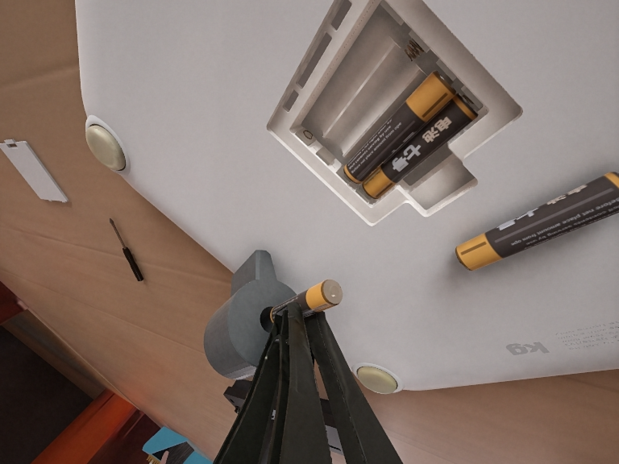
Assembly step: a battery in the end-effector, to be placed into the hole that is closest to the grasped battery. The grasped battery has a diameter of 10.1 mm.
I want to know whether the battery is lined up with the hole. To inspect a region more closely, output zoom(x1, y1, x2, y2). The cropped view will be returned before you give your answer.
zoom(230, 270, 330, 370)
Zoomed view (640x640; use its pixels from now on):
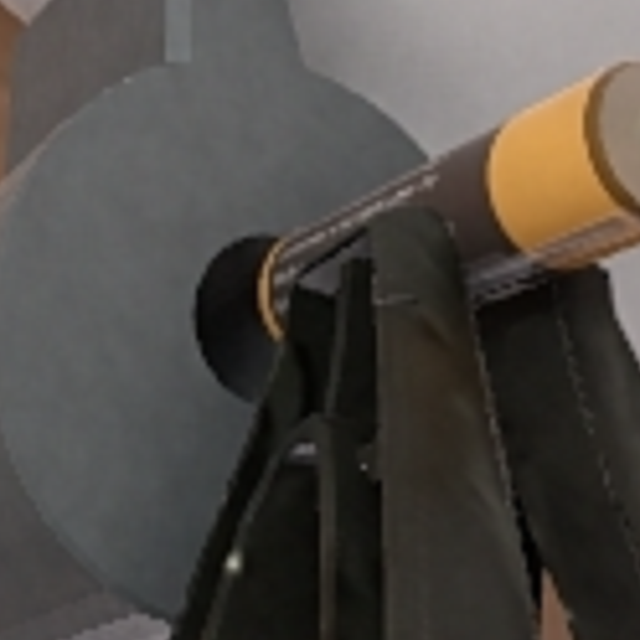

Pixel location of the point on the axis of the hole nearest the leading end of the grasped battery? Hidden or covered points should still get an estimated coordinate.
[278, 314]

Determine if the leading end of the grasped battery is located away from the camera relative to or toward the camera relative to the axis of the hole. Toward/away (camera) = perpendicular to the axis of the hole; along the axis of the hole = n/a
Away

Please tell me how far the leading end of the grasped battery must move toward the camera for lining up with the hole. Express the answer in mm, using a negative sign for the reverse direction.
3.5

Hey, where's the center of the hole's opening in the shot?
[271, 318]

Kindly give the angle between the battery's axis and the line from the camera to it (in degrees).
30°

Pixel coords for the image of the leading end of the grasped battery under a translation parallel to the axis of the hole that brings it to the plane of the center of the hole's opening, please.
[307, 301]

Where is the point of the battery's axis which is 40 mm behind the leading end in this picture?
[625, 155]

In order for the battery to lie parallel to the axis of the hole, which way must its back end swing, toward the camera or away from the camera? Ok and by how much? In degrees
Away, 3°

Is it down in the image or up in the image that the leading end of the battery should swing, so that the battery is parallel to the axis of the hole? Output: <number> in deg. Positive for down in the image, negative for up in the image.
3

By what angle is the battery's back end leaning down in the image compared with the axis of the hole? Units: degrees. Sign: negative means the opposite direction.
3

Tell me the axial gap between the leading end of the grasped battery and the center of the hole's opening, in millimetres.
1.1 mm
